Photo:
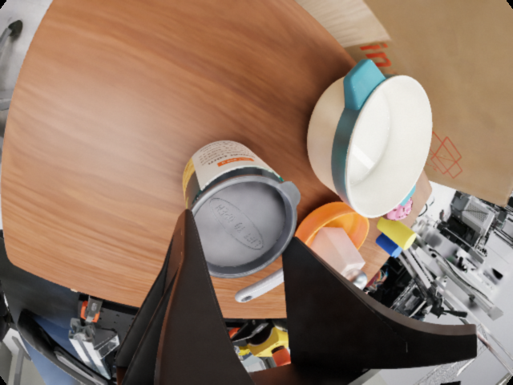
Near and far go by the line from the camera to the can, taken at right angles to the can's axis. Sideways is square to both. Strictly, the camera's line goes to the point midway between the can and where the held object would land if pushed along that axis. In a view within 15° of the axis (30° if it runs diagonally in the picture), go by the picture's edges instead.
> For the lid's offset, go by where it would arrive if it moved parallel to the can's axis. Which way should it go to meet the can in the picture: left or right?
Right
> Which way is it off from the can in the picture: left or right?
Left
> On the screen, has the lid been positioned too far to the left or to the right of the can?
It has been positioned too far to the left.
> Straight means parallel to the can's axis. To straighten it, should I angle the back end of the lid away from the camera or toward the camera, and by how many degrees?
Away from the camera, 3 degrees
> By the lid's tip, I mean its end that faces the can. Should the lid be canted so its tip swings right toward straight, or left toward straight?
Right
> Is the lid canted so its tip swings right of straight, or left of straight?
Left
